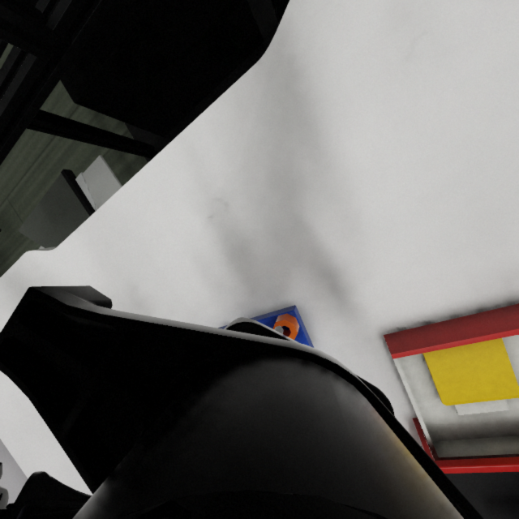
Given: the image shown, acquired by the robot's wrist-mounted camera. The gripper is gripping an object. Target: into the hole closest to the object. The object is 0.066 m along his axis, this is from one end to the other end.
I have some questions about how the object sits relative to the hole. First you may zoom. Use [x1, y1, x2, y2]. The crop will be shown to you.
[230, 260, 330, 360]
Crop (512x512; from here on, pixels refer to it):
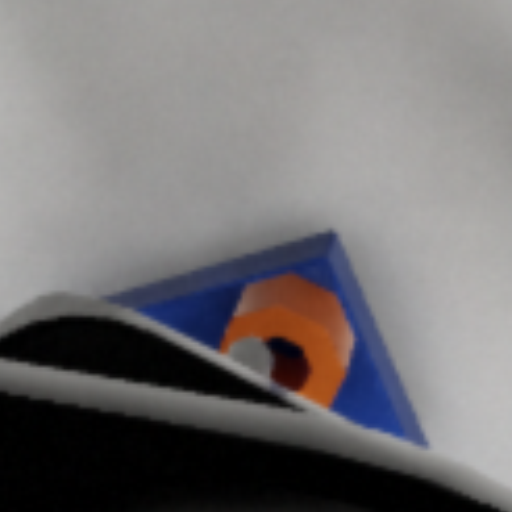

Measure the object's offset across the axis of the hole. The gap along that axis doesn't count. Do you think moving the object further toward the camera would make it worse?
Yes

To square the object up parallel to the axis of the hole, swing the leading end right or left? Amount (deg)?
Unclear from this view: somewhere between 15 deg left and 14 deg right. I'd look again from closer, or from another side.

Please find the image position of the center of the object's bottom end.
(253, 345)

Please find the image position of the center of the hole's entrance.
(279, 365)

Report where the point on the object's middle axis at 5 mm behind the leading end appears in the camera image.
(248, 363)

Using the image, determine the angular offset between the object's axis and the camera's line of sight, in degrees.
32 deg

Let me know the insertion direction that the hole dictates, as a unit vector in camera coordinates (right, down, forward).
[0.29, -0.23, 0.93]

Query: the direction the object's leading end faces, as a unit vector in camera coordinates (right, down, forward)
[0.24, -0.24, 0.94]

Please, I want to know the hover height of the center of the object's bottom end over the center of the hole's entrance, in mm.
10.8 mm

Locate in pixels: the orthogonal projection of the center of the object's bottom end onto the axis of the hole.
(265, 402)

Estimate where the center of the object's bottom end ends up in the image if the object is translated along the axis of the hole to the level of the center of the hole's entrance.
(267, 311)
